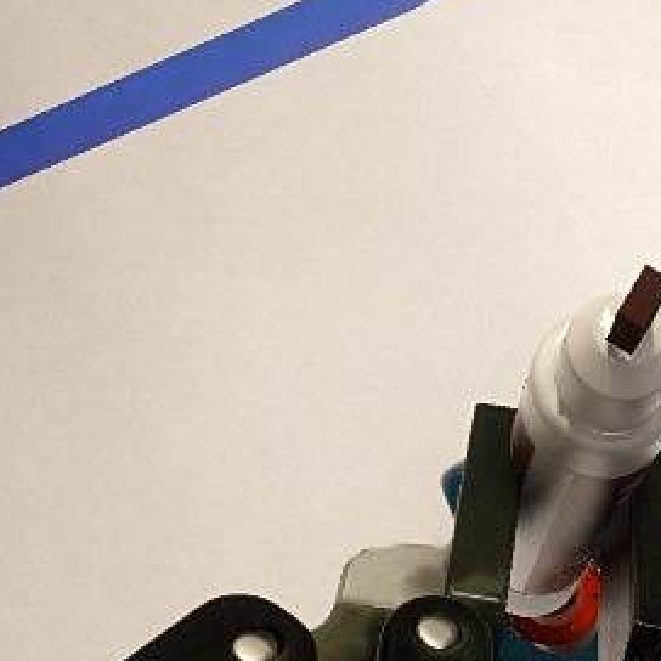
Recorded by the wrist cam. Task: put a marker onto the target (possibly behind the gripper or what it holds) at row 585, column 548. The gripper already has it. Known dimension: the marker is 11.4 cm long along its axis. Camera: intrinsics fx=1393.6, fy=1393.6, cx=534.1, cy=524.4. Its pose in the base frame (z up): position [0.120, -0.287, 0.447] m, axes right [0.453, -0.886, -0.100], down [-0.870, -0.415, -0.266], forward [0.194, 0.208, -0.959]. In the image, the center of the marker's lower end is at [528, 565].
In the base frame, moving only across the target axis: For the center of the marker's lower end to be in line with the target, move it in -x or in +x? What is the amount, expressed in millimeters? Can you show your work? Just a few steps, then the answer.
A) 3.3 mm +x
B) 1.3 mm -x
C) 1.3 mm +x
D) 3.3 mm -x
Move right ≈ 3.3 mm, along [0.46, -0.89, 0.00]
Move down in the image ≈ 3.2 mm, along [-0.89, -0.46, 0.00]
x: 3.3 × 0.46 + 3.2 × -0.89 = -1.3 mm
So: B
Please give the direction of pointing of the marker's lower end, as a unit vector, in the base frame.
[-0.08, 0.18, -0.98]
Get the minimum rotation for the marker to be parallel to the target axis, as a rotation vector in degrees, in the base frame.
[-11, -5, 0]
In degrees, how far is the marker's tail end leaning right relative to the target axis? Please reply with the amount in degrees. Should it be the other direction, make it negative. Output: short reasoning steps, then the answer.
Lower end at [528, 565]
50 mm back along its center line: [563, 483]
If it were straight, that would be at [490, 478]
The difference has a component of 72.9 px right
At about 7.23 px/mm, that's 72.9 / 7.23 = 10.1 mm
Its tail end leans asin(10.1 / 50) = 12° that way, so its lower end points left
So: +12
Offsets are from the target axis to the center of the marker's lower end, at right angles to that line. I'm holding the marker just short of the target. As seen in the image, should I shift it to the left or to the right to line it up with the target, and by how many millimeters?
To the right, 3.3 mm
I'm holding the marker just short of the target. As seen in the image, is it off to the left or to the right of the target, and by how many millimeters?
To the left, 3.3 mm
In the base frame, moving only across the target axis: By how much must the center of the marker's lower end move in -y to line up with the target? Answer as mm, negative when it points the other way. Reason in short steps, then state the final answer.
Move right ≈ 3.3 mm, along [0.46, -0.89, 0.00]
Move down in the image ≈ 3.2 mm, along [-0.89, -0.46, 0.00]
y: 3.3 × -0.89 + 3.2 × -0.46 = -4.4 mm
So: +4.4
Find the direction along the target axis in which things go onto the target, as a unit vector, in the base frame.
[0.00, 0.00, -1.00]
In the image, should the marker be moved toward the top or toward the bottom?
Bottom
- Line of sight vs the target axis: 14°
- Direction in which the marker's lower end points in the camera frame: [-0.10, 0.25, 0.96]
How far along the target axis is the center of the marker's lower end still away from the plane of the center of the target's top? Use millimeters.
Hard to tell from nearly end-on: about 0 to 18 mm. A side view would help.
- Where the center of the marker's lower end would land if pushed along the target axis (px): [529, 568]
